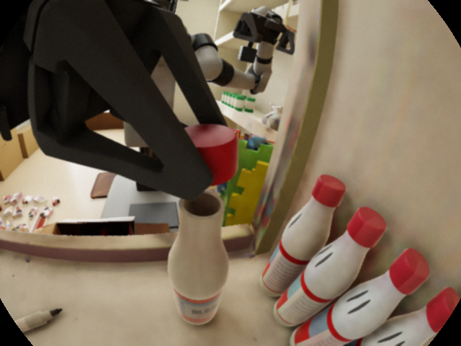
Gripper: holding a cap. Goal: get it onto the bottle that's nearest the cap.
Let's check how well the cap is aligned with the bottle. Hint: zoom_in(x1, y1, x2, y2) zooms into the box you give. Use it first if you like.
zoom_in(160, 120, 280, 240)
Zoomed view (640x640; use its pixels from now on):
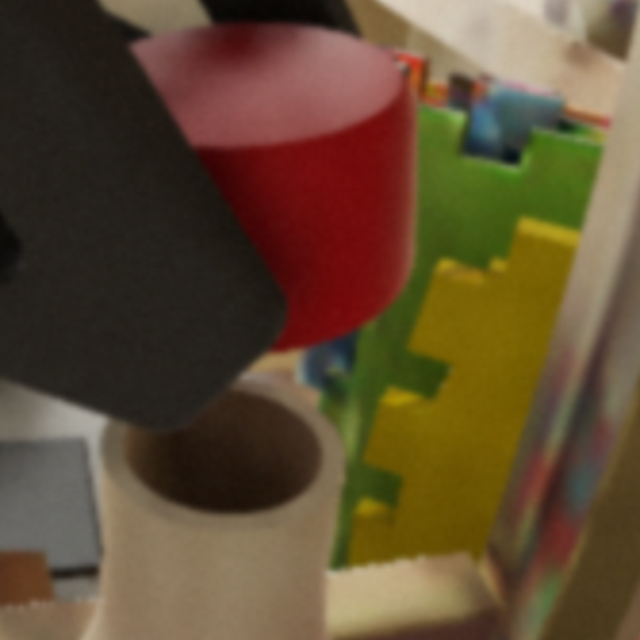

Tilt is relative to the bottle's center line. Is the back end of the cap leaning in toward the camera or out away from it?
toward

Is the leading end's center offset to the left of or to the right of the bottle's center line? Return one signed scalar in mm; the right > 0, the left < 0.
0.5

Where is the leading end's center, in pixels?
(247, 252)

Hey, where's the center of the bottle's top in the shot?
(223, 446)

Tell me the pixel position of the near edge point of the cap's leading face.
(240, 357)

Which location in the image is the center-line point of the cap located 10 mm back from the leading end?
(241, 132)

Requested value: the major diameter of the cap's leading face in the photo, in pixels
332 px

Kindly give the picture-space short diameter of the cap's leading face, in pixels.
181 px

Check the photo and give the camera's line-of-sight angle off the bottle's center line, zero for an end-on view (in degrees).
51 degrees

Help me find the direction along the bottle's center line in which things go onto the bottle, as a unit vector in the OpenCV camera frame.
[-0.15, 0.87, 0.47]

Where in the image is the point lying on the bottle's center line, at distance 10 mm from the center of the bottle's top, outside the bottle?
(231, 349)

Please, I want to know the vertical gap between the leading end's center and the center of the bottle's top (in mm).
18.8 mm

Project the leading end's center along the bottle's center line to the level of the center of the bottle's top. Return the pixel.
(229, 447)

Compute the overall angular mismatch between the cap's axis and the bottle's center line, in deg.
9 degrees
